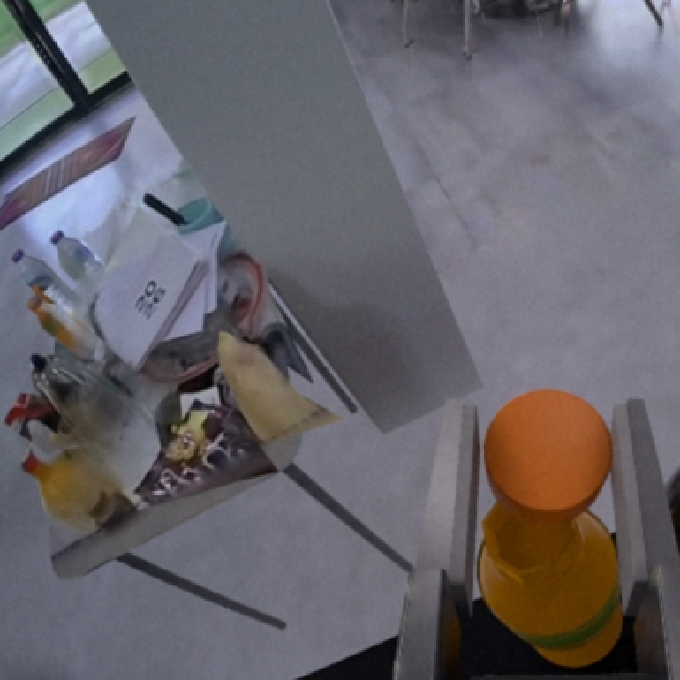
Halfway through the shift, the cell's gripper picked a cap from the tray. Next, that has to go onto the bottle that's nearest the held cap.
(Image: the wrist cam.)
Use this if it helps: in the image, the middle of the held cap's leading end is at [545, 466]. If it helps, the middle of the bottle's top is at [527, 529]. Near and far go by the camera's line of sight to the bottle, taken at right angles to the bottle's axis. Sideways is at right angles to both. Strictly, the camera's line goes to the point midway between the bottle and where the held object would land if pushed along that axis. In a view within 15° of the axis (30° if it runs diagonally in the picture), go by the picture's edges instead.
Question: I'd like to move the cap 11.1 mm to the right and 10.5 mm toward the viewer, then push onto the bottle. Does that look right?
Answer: Not yet. That move goes the wrong way. Tilt the cap's tail end 6 degrees to the left and 12 degrees away from the viewer, pivoting on its lower end. Move the cap 11.1 mm to the left and 10.5 mm toward the viewer. Then slide it straight on.
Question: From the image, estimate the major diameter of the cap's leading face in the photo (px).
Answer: 119 px
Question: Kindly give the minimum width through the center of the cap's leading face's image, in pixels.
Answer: 114 px
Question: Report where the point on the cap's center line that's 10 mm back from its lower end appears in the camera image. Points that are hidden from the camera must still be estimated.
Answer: [547, 456]
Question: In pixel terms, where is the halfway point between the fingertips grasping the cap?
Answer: [544, 426]
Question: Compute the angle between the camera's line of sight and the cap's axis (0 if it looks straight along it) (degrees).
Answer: 15 degrees
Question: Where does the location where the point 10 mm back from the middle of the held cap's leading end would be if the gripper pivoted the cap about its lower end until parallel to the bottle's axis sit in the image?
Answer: [540, 451]
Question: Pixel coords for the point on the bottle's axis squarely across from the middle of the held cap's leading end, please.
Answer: [521, 515]
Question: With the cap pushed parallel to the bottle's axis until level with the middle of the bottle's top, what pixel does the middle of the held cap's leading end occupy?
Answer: [551, 482]
